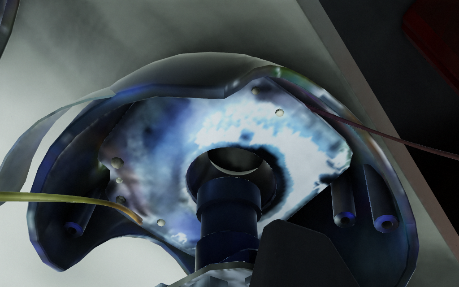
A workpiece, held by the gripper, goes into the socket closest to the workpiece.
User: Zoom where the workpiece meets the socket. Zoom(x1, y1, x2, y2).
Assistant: zoom(100, 37, 350, 287)
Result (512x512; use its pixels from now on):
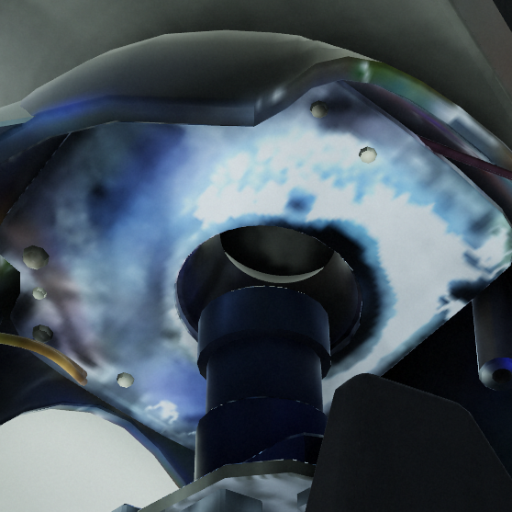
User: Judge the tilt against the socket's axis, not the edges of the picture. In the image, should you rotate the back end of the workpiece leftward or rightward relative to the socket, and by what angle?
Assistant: Leftward, 8°
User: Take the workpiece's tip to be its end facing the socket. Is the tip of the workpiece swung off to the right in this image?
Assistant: No.
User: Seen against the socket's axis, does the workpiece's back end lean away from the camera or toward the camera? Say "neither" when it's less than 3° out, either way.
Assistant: Away
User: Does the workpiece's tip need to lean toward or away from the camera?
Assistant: It needs to lean away from the camera.
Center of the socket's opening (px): (268, 302)
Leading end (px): (263, 320)
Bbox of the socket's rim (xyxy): [175, 226, 361, 371]
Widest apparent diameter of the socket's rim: 187 px
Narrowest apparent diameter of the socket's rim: 143 px
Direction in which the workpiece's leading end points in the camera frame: [-0.01, -0.78, 0.63]
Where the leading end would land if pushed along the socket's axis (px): (266, 303)
